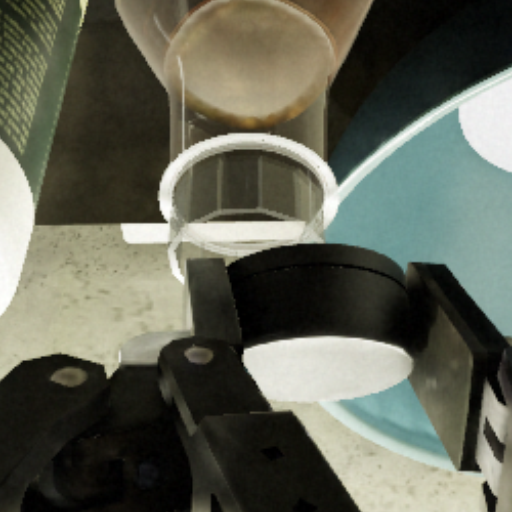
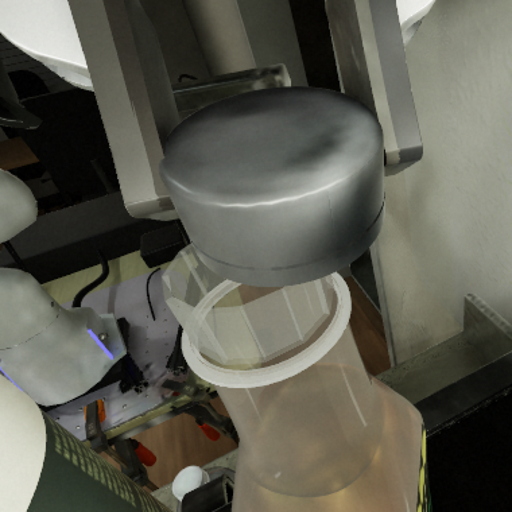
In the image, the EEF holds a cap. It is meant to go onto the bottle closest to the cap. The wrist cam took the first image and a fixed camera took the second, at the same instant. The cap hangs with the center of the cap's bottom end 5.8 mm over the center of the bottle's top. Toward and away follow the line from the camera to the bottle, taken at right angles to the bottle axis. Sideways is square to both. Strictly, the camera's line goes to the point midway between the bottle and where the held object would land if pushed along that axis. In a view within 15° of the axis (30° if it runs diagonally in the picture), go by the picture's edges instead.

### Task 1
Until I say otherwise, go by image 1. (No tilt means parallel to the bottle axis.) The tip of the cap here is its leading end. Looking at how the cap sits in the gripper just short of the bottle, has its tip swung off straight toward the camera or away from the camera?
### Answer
Its tip has swung 11° toward the camera.
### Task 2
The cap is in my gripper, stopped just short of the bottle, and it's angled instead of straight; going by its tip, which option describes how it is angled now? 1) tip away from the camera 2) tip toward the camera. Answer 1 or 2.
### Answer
2
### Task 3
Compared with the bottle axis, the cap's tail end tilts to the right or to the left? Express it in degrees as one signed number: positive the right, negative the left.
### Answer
3
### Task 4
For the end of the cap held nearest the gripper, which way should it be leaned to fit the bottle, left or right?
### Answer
left
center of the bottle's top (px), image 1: (246, 259)
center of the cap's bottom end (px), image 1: (306, 285)
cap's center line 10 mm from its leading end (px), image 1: (311, 332)
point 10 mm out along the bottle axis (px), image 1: (246, 300)
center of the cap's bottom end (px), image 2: (291, 215)
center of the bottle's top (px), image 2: (242, 256)
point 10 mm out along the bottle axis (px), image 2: (224, 214)
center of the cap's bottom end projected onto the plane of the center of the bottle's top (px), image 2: (298, 238)
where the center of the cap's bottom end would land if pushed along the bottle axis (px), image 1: (305, 262)
